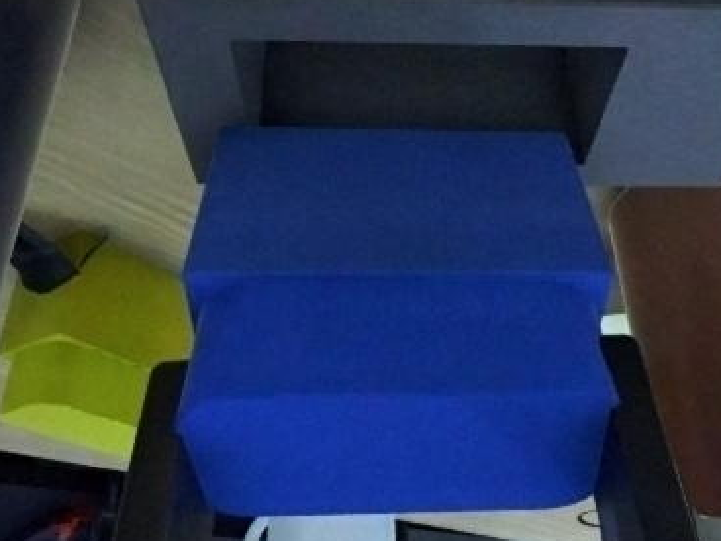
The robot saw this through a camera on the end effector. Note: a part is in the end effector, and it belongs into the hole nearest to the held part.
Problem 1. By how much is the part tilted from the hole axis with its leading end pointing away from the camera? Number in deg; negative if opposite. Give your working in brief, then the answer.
If it were straight, the part would be seen about 56° from end-on
It's seen about 38° from end-on
Its rear end leans 56 - 38 = 18° towards the camera, so its leading end points away from the camera
Final answer: 18

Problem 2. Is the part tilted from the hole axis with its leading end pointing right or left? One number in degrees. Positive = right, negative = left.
-1

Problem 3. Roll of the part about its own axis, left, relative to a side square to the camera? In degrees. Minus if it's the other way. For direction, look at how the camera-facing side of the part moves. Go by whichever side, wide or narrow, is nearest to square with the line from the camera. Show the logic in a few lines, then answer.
Across its leading end, its midline runs from (228, 196) to (553, 199)
Square to the camera, that would run from (229, 205) to (554, 191)
So it's rolled about 4° right
Final answer: -4

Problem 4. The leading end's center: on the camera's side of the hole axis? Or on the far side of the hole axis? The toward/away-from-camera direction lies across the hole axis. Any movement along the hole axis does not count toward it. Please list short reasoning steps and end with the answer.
Leading end at (393, 197), hole at (427, 110)
Gap along the axis ≈ 5.5 mm
Pushed straight in, it lands at (393, 174)
Its miss has a component of 63.4 px away from the camera
Scale that way ≈ 3.35 px/mm
Offset = 63.4 / 3.35 = 18.9 mm
Final answer: far side

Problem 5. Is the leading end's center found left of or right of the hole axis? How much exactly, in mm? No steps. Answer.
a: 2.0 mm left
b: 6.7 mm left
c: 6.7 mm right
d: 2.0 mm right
b
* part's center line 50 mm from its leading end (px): (403, 409)
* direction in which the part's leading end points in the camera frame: [-0.06, -0.65, 0.76]
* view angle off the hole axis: 49 deg
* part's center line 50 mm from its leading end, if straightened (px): (398, 457)
